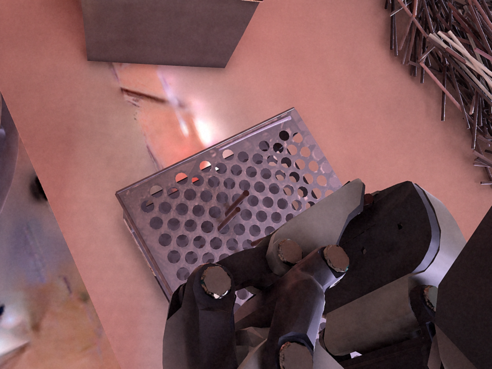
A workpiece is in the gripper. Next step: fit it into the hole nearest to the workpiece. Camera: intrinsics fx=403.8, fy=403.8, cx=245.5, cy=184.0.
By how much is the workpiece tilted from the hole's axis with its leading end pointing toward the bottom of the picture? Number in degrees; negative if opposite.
0
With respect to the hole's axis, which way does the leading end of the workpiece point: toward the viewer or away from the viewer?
Toward
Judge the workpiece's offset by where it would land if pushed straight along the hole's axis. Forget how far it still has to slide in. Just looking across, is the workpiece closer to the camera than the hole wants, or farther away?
closer
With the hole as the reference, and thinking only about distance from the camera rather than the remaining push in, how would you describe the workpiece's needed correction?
Further from the camera
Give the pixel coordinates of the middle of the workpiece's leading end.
[253, 244]
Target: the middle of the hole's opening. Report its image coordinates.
[248, 245]
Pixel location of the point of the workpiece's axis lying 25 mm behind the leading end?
[268, 238]
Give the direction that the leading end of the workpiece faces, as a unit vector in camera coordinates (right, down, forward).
[-0.31, 0.27, 0.91]
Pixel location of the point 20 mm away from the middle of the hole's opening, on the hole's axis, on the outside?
[257, 241]
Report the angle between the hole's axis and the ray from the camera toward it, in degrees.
18
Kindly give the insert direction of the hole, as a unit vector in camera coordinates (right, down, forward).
[-0.29, 0.26, 0.92]
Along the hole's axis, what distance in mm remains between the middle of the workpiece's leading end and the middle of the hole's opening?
19 mm
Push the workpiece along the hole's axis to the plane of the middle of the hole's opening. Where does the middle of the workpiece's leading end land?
[244, 247]
